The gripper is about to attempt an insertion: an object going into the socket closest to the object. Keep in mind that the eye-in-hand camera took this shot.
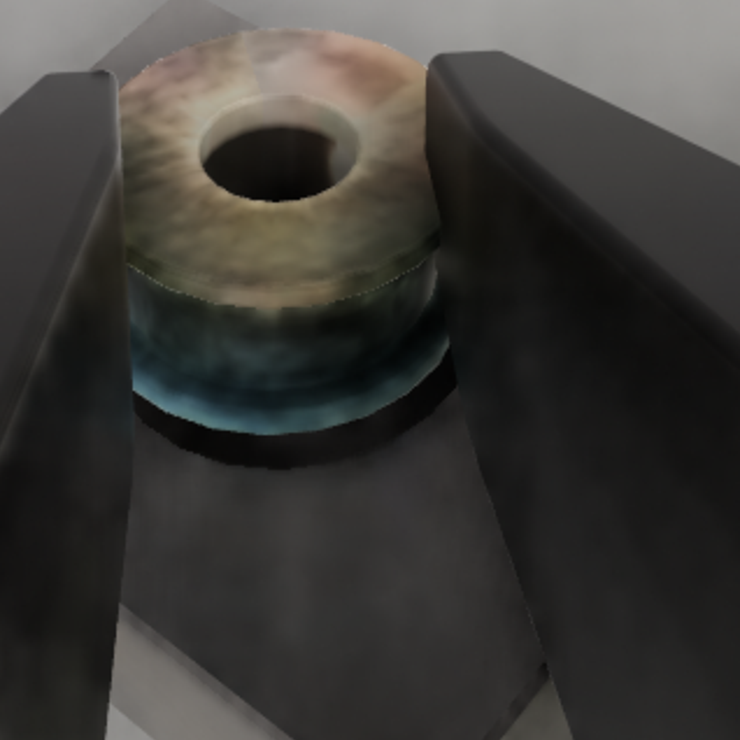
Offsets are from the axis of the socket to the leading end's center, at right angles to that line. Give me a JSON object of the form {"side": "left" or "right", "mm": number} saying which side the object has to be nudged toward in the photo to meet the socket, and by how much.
{"side": "right", "mm": 0.8}

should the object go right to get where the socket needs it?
yes

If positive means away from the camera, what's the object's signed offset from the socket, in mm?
-2.7 mm

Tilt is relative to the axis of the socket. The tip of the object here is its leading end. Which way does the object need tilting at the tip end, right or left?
Right

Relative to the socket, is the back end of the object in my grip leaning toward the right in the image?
Yes

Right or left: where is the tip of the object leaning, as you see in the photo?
left

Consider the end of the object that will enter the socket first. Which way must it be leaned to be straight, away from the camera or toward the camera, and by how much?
Away from the camera, 5°

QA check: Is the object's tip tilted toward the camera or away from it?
The tip is tilted 5° toward the camera.
